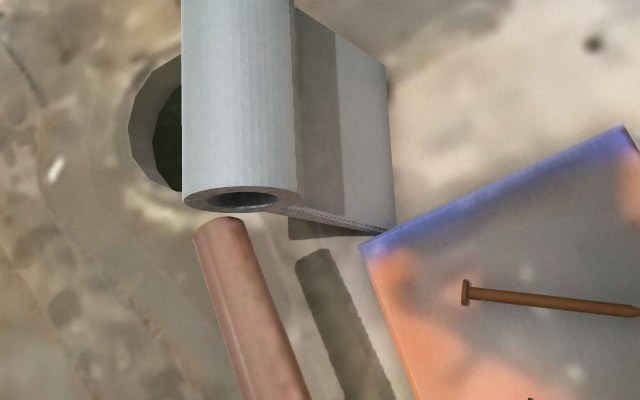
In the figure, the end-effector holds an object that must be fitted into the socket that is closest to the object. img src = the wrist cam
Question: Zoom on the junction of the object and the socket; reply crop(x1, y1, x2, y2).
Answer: crop(80, 130, 350, 400)
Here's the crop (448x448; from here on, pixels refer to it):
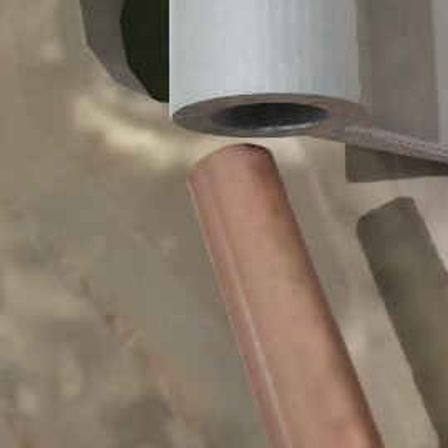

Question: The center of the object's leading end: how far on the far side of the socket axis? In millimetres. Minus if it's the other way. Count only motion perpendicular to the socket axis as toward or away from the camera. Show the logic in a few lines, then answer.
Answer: Leading end at [227, 160], socket at [270, 117]
Gap along the axis ≈ 4.2 mm
Pushed straight in, it lands at [226, 123]
Its miss has a component of 5.8 px farther from the camera
Scale that way ≈ 2.08 px/mm
Offset = 5.8 / 2.08 = 2.8 mm
So: 2.8

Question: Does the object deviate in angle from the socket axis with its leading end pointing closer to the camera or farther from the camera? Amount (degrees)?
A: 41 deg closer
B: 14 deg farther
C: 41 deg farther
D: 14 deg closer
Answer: B
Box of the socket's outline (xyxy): [211, 102, 329, 130]
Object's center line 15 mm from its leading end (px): [270, 283]
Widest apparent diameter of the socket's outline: 119 px
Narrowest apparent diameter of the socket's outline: 27 px
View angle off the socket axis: 77 deg
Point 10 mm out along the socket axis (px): [272, 208]
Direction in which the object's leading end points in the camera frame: [-0.36, -0.85, 0.40]
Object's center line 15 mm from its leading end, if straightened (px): [229, 298]
